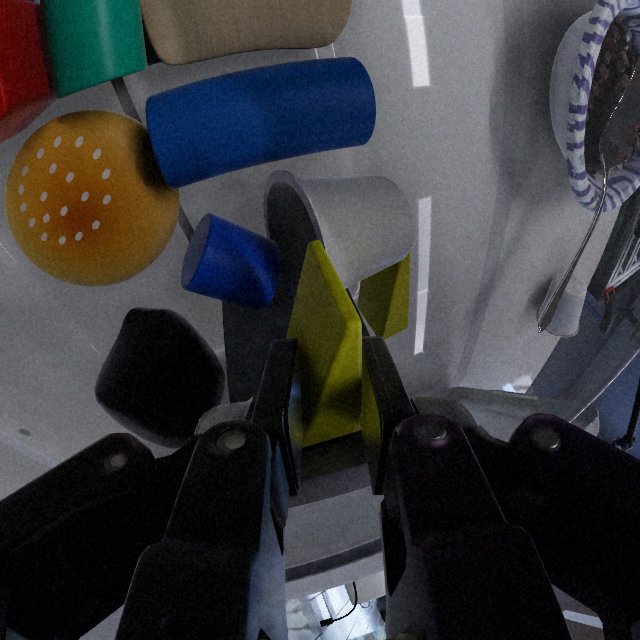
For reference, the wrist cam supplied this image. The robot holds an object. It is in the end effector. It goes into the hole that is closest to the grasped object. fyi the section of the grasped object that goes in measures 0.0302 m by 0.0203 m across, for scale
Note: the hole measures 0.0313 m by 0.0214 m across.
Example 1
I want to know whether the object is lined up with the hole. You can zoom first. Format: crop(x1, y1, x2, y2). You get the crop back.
crop(160, 220, 410, 470)
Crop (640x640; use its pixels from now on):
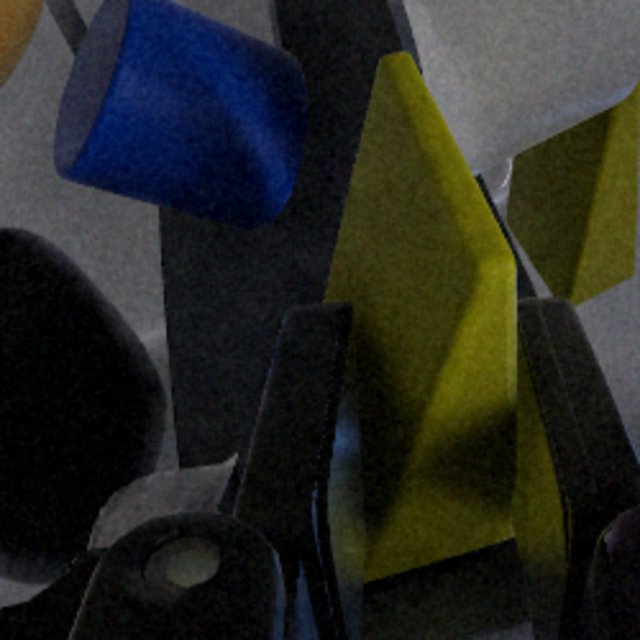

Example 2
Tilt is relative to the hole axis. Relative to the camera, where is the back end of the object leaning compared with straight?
Away from the camera

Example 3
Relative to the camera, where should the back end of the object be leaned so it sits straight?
Toward the camera

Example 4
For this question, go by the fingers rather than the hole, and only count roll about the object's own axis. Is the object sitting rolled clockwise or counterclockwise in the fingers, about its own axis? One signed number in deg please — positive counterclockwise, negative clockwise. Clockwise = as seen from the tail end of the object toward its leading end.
13.5

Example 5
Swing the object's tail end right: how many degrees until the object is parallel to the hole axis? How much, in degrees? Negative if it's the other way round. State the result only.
-0.6

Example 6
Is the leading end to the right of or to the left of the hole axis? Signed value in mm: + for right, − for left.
2.5

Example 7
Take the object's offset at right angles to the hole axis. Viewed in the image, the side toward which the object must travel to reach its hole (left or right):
Left

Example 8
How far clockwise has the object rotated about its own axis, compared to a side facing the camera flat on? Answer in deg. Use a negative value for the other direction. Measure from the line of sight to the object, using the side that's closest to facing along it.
-1.8

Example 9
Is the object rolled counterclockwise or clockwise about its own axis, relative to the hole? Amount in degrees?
1.0 degrees counterclockwise

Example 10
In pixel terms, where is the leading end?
(403,457)

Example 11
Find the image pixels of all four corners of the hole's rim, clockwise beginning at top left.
(282,391), (434,348), (506,555), (328,605)

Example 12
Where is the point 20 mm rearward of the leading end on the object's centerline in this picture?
(378,364)

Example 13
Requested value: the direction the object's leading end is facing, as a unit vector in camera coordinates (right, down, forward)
[0.13, 0.68, 0.73]

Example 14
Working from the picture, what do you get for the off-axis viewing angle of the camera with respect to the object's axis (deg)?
30.1

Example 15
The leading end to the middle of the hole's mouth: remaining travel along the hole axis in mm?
1.5 mm

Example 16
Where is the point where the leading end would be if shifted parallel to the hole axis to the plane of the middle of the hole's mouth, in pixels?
(404,462)

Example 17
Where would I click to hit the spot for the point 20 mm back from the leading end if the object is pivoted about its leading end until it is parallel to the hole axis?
(377,369)

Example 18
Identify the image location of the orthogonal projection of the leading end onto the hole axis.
(383,463)
